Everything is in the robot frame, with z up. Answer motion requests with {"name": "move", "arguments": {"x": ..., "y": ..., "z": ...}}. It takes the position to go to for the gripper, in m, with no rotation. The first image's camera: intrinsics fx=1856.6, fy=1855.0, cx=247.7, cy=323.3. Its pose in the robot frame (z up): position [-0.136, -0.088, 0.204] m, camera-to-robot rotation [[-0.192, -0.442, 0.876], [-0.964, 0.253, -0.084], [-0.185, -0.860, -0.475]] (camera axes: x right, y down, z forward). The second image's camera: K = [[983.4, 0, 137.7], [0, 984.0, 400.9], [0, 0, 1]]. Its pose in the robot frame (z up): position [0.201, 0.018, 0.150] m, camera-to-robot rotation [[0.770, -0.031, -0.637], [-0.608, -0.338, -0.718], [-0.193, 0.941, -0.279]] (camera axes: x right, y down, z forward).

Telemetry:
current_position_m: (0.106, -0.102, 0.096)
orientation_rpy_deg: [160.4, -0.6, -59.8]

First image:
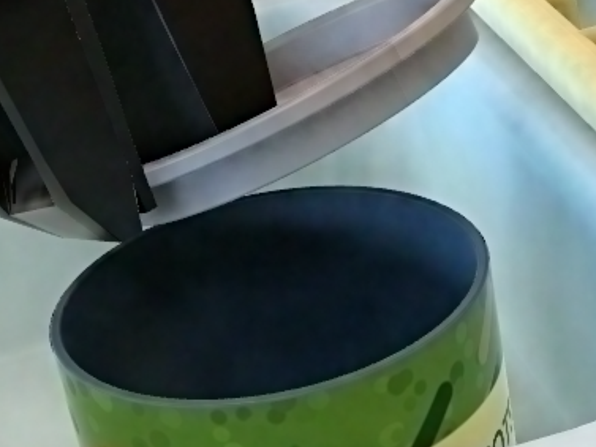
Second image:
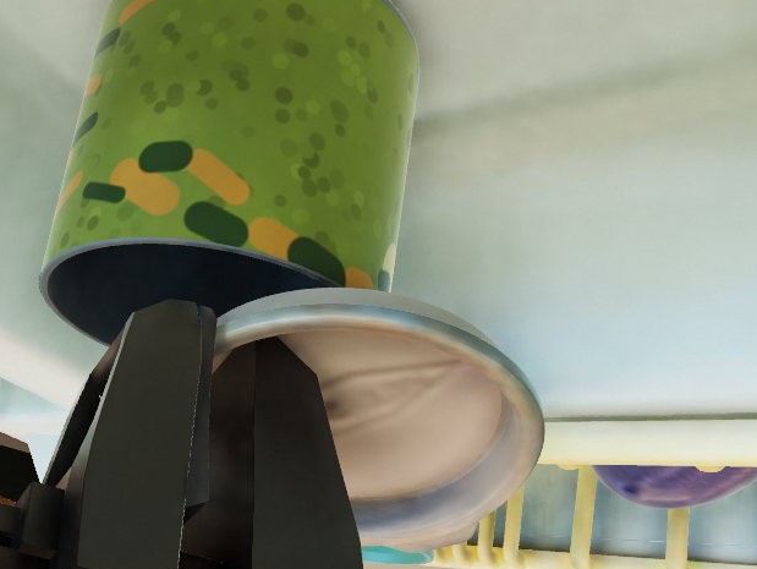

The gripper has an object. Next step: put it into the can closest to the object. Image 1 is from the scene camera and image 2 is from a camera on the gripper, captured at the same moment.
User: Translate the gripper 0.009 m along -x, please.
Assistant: {"name": "move", "arguments": {"x": 0.097, "y": -0.102, "z": 0.096}}
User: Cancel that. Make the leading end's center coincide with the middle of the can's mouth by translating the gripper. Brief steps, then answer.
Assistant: Now at (0.106, -0.102, 0.096)
Move by (-0.022, 0.012, -0.013)
x: 0.106 - 0.022 = 0.084
y: -0.102 + 0.012 = -0.090
z: 0.096 - 0.013 = 0.083
So: {"name": "move", "arguments": {"x": 0.084, "y": -0.090, "z": 0.083}}
